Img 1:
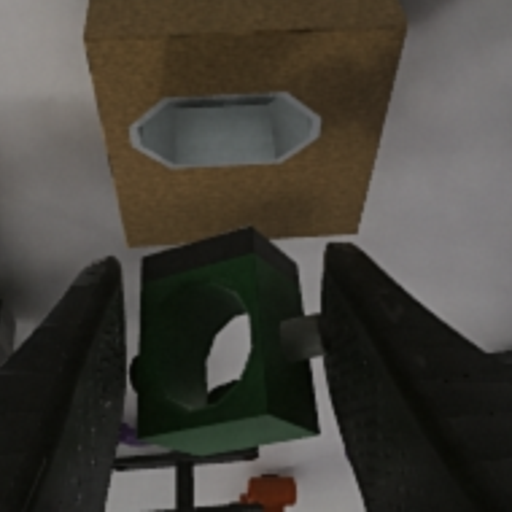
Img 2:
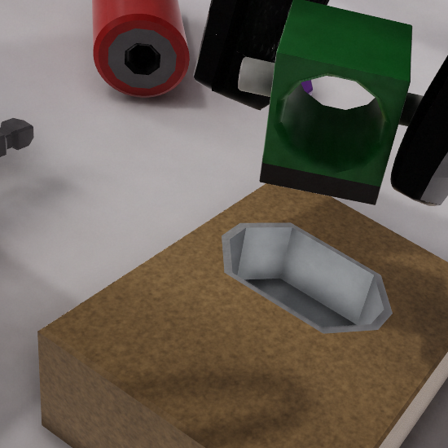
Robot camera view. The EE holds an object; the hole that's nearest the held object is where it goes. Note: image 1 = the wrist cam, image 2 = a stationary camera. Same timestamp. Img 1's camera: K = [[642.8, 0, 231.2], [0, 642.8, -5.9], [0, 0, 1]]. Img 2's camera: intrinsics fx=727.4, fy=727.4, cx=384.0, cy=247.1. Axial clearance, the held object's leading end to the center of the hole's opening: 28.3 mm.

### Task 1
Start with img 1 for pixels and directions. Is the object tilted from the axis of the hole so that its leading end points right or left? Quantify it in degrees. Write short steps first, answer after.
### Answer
Leading end at (221, 259)
20 mm back along its center line: (228, 383)
If it were straight, that would be at (227, 379)
The difference has a component of 0.3 px right
At about 6.23 px/mm, that's 0.3 / 6.23 = 0.0 mm
Its back end leans asin(0.0 / 20) = 0° that way
=> 0°

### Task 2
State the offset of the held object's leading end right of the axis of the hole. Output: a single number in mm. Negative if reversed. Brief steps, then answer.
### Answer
Leading end at (221, 259), hole at (225, 132)
Gap along the axis ≈ 28.3 mm
Pushed straight in, it lands at (215, 133)
Its miss has a component of 10.9 px left
Scale that way ≈ 4.62 px/mm
Offset = 10.9 / 4.62 = 2.4 mm
=> -2.4

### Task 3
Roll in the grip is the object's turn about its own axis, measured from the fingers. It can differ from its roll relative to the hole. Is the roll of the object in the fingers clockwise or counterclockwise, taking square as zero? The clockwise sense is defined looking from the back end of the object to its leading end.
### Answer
counterclockwise

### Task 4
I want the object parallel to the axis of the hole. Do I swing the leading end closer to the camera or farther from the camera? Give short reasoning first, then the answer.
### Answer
If it were straight, the object would be seen about 63° from end-on
It's seen about 68° from end-on
Its back end leans 68 - 63 = 5° farther from the camera, so its leading end points closer to the camera
=> farther
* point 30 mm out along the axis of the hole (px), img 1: (234, 266)
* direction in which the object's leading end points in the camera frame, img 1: [-0.07, -0.72, 0.69]
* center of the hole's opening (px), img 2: (305, 273)
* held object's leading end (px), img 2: (323, 162)
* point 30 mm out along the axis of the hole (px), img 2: (335, 160)
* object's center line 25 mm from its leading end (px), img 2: (346, 49)
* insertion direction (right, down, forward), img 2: [-0.26, 0.75, 0.61]
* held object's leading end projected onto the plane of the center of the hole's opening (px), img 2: (296, 269)

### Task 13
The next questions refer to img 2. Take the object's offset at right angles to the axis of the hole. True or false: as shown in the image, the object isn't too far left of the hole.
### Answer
False

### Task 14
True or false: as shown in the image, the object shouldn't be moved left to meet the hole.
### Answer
True
